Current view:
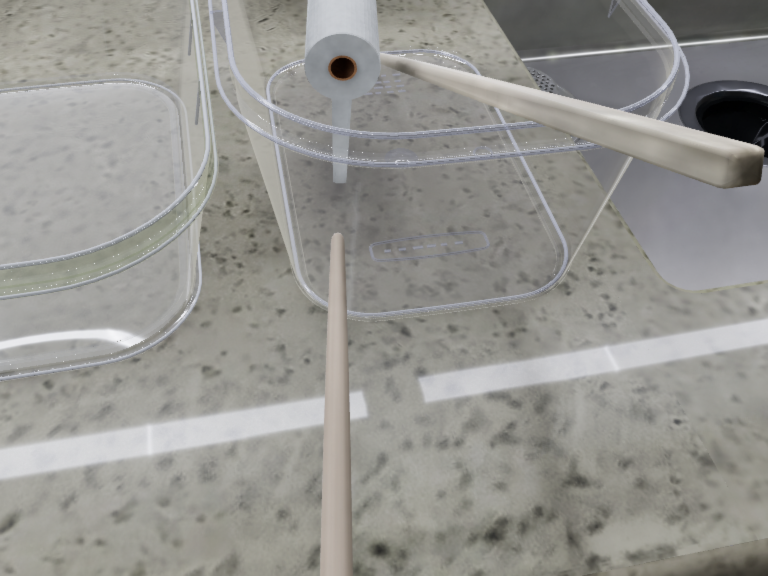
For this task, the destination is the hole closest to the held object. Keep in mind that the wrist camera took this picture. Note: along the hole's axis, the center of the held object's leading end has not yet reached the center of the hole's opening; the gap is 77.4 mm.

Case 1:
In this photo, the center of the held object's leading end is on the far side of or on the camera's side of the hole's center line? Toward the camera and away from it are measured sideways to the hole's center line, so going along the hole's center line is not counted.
far side

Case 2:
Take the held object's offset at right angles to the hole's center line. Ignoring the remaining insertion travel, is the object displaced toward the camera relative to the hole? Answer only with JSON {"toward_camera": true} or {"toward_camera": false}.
{"toward_camera": false}

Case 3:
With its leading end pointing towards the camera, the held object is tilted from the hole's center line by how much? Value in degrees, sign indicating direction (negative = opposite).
-0.8

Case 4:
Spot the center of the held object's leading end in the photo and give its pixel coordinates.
(337, 235)

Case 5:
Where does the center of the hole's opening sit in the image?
(342, 68)

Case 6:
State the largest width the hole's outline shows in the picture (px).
24

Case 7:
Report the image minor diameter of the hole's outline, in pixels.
21

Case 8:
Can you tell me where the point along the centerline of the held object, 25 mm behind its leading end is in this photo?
(337, 305)

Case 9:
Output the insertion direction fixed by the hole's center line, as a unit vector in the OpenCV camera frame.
[-0.04, -0.73, 0.68]

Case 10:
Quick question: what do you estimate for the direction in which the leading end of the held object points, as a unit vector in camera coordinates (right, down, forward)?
[-0.04, -0.72, 0.69]

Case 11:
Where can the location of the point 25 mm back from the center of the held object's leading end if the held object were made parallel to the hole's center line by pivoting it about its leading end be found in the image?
(337, 306)

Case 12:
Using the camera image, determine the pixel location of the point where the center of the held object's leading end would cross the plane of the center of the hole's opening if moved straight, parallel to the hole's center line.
(337, 74)
